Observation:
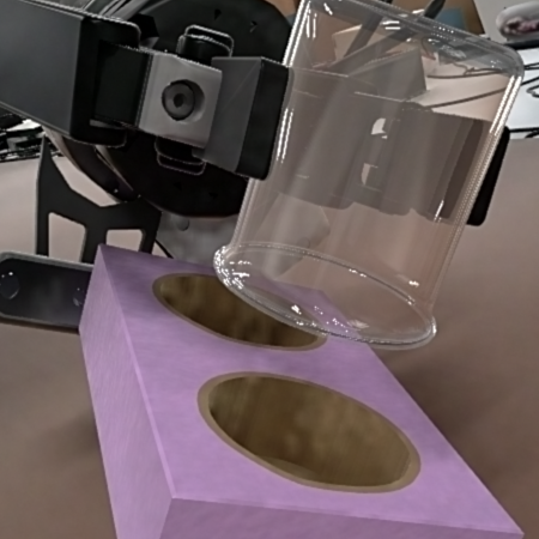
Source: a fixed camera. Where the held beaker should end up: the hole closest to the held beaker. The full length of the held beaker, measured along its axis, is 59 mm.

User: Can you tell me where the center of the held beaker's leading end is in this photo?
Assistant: (324, 297)

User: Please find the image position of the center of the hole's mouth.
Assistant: (310, 427)

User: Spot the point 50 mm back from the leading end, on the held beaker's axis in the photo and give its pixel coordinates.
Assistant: (405, 62)

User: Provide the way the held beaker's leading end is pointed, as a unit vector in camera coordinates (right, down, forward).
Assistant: [-0.31, 0.87, 0.39]

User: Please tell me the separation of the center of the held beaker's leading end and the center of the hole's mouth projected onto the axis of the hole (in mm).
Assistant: 34.1 mm

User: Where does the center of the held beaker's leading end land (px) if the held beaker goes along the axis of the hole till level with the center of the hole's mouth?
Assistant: (277, 434)

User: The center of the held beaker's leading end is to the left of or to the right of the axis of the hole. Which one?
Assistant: Left

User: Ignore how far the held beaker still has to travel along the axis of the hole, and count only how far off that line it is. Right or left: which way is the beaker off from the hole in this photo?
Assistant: It's off to the left.

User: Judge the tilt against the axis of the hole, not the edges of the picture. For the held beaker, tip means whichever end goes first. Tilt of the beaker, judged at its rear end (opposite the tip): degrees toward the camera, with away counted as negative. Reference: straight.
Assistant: 2°

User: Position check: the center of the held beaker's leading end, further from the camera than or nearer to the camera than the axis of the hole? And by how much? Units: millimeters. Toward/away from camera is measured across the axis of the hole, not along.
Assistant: Nearer, 9.3 mm

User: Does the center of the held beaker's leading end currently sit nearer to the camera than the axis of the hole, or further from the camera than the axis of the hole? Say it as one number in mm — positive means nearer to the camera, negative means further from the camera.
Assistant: +9.3
